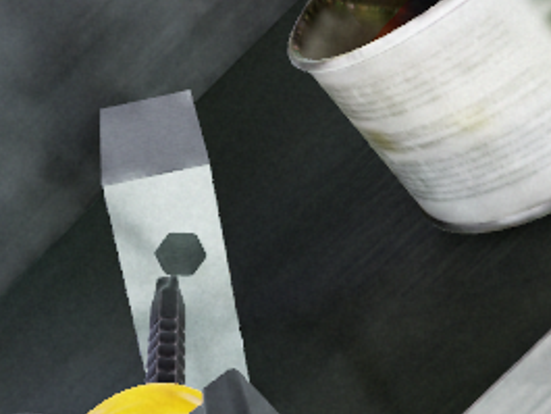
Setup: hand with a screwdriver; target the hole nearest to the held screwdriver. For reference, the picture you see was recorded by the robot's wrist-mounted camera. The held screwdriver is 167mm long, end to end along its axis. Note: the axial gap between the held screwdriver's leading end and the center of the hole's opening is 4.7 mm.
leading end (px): (169, 278)
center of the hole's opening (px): (180, 254)
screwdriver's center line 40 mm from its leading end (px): (166, 369)
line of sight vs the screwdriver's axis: 21 deg
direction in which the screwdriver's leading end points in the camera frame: [0.07, -0.39, 0.92]
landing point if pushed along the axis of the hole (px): (167, 267)
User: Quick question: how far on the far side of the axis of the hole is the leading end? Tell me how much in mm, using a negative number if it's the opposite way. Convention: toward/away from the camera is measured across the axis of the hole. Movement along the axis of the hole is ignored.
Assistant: 2.3
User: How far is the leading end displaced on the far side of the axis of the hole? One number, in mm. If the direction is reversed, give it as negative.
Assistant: 2.3
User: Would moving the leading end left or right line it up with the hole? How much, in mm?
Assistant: right, 2.8 mm
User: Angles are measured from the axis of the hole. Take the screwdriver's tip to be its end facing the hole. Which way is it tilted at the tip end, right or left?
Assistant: right
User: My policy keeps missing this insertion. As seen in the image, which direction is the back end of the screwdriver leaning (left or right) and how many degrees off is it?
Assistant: Left, 3 degrees
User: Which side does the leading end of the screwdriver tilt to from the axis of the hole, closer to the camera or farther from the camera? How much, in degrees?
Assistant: farther, 5 deg
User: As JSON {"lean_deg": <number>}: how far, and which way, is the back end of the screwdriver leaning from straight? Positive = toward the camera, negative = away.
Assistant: {"lean_deg": 5}
